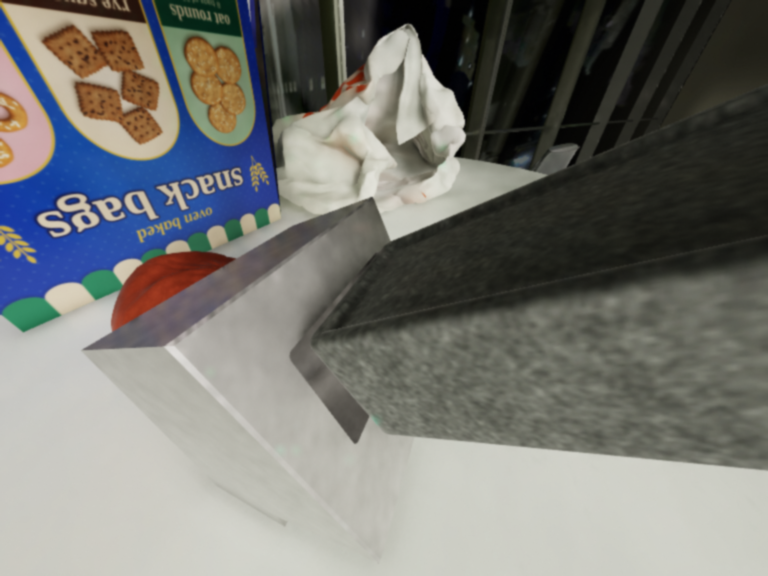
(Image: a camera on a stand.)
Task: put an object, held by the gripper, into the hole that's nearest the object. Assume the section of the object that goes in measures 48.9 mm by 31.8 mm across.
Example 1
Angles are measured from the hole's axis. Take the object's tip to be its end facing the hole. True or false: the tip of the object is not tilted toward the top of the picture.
True
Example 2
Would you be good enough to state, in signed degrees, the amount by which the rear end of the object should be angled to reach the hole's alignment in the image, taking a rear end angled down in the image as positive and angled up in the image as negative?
+5°
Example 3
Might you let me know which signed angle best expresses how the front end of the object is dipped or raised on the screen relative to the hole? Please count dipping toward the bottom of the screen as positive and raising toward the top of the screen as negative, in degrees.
+5°
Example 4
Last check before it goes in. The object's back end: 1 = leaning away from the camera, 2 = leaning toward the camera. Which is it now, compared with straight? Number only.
2
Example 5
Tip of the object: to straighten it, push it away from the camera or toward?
Toward
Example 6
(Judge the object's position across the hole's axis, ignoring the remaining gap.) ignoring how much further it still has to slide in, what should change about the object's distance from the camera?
make it farther
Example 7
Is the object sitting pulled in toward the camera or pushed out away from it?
Pulled in toward the camera, 2.1 mm.
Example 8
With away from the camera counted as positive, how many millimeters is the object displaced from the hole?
-2.1 mm
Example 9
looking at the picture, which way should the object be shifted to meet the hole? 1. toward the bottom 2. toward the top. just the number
1
